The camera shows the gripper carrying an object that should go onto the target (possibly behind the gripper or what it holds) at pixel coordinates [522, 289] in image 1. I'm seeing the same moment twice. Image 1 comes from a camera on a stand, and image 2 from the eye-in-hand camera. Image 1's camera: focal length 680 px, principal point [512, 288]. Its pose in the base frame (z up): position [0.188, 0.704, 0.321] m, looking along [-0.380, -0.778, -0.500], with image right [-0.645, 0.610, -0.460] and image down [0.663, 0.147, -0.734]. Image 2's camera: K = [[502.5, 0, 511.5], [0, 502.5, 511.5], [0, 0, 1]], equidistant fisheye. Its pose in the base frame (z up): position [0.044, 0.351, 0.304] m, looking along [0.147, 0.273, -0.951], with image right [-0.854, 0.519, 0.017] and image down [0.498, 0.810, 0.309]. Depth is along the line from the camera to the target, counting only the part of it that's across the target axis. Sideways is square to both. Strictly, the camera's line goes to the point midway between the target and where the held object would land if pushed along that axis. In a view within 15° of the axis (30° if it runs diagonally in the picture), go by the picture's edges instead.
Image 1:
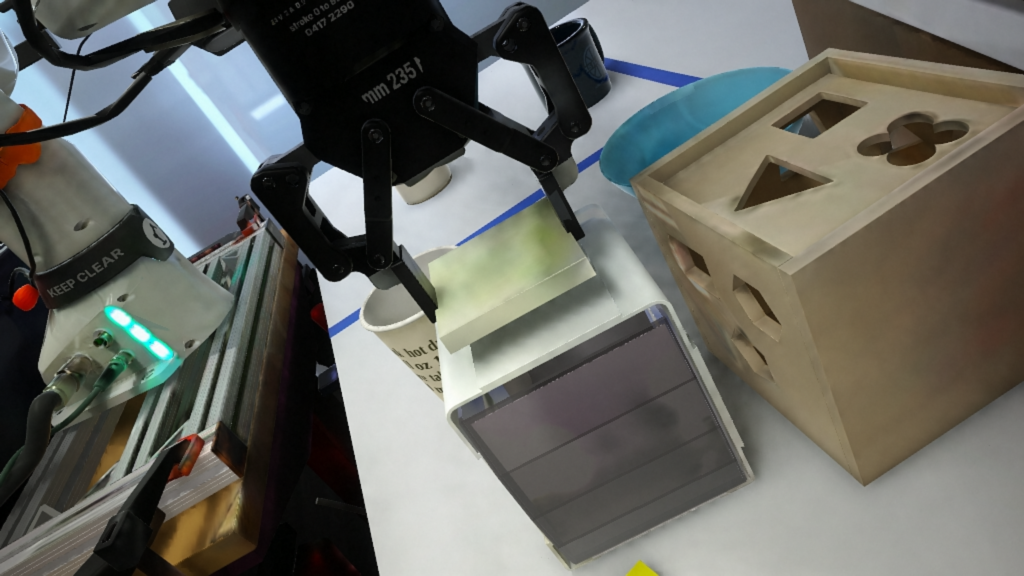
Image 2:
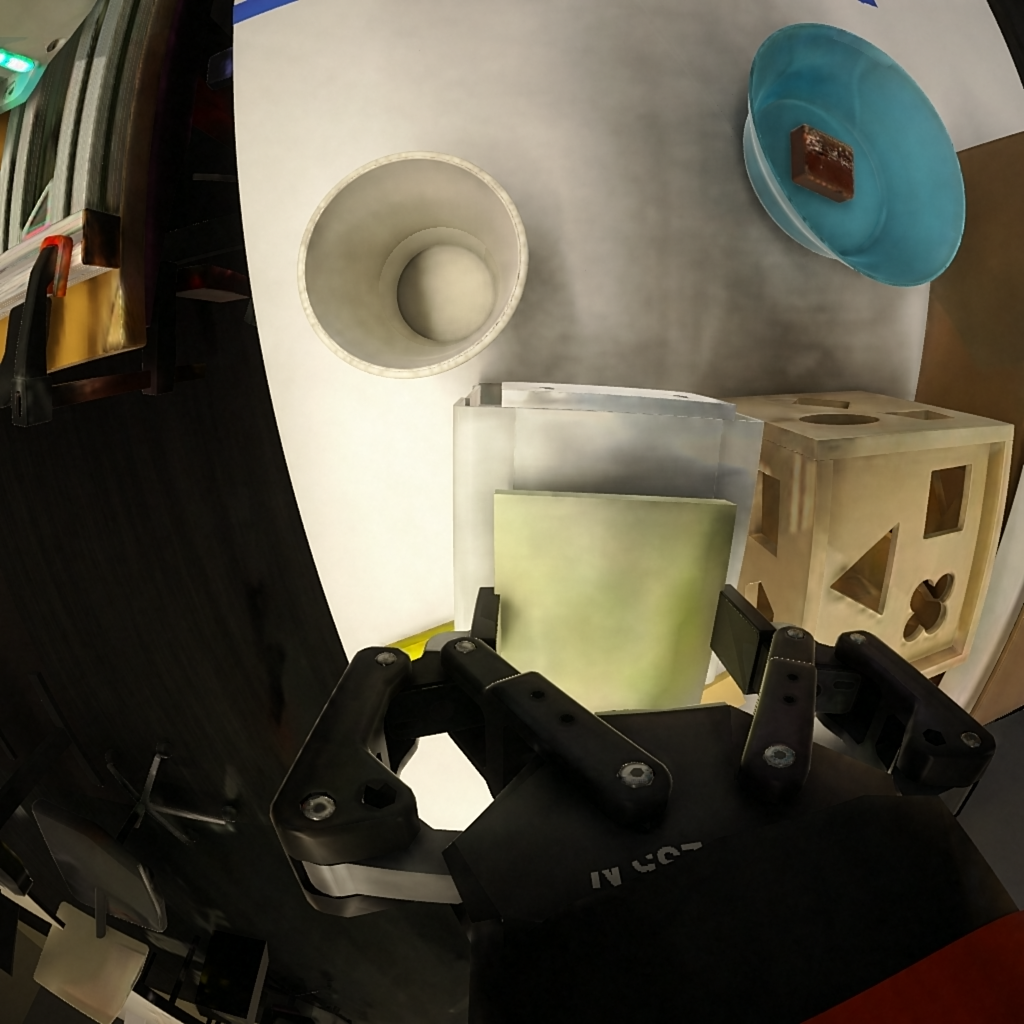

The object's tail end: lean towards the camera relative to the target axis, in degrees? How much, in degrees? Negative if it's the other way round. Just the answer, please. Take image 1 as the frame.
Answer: -1
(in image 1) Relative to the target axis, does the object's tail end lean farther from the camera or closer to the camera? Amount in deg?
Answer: farther, 1°
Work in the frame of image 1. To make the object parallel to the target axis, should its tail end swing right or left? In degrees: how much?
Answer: right, 1°
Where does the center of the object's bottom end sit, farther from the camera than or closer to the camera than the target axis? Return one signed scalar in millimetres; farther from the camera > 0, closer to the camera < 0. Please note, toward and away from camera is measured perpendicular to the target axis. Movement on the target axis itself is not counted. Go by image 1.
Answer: -9.0
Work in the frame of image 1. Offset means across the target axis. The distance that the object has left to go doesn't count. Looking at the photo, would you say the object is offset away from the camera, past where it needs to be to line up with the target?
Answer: No
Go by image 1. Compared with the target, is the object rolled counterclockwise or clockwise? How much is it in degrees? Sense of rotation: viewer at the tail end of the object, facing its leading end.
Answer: counterclockwise, 1°
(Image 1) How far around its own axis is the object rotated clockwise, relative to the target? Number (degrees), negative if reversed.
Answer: -1
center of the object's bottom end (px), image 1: [508, 276]
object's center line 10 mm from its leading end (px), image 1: [498, 261]
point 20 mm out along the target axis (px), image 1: [504, 260]
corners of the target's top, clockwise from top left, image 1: [448, 271], [561, 208], [623, 313], [470, 394]
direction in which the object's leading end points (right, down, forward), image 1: [0.48, 0.74, 0.48]
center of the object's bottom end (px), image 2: [606, 606]
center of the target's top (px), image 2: [606, 563]
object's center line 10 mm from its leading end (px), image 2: [612, 621]
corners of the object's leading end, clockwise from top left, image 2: [495, 488], [725, 491], [690, 695], [496, 702]
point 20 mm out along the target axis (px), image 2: [617, 587]
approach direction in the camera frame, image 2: [-0.02, -0.31, 0.95]
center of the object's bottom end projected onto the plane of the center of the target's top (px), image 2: [598, 586]
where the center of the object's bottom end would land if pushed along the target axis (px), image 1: [522, 299]
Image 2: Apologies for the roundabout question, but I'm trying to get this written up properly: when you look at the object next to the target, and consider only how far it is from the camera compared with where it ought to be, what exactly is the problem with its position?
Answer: It's too far from the camera
